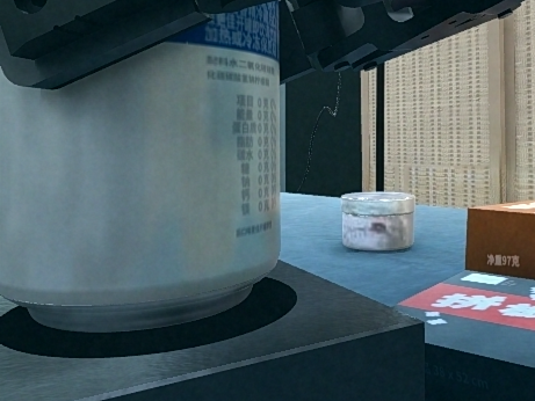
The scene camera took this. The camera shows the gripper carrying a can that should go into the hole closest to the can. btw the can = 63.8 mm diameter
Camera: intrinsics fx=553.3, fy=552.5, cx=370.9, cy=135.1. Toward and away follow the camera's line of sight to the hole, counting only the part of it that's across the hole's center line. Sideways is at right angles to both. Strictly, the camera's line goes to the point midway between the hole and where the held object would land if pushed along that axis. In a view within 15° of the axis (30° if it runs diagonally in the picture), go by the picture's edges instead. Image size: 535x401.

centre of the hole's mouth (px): [158, 303]
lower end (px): [148, 299]
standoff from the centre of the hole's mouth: 1.0 mm
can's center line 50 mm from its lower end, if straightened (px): [147, 94]
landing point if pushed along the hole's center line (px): [148, 303]

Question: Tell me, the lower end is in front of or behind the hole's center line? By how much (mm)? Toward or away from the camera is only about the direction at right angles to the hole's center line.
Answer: behind, 1.4 mm

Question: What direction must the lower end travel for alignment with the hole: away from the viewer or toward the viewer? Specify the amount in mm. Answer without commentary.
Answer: toward, 1.4 mm
